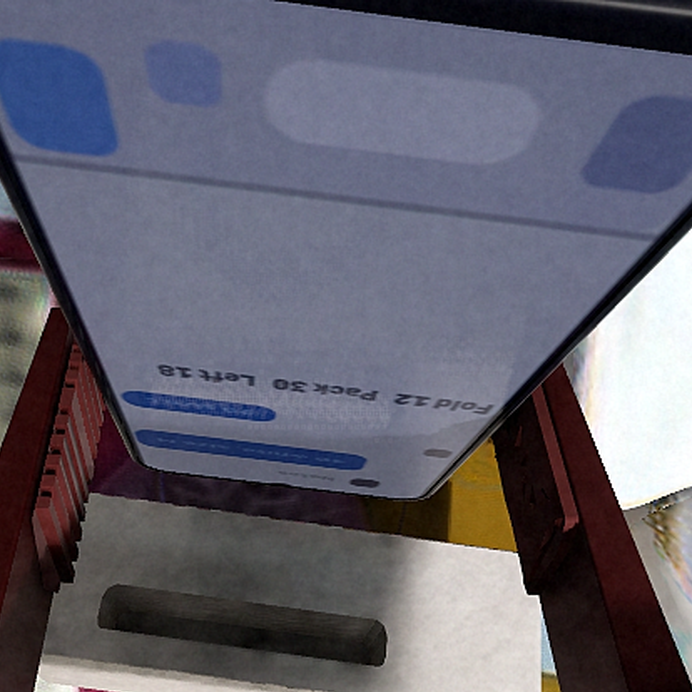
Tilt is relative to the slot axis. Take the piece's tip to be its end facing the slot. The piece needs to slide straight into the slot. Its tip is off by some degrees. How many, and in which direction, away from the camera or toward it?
9 degrees, away from the camera.

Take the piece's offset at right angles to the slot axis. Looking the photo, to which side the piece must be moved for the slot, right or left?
Left

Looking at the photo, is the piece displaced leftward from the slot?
No

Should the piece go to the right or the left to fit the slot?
It should go to the left.

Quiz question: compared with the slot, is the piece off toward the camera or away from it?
Away from it
